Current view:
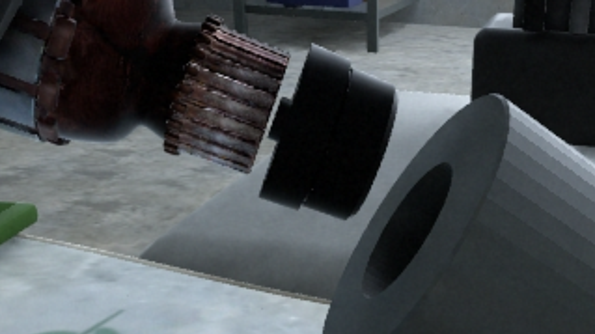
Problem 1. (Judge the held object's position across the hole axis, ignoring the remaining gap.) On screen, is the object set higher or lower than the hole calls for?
higher
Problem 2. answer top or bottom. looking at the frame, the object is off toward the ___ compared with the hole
top
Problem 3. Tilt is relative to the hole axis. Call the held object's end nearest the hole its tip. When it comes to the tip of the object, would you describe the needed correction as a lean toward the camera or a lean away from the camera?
Away
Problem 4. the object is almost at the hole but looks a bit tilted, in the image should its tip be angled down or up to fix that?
its tip should be angled down.
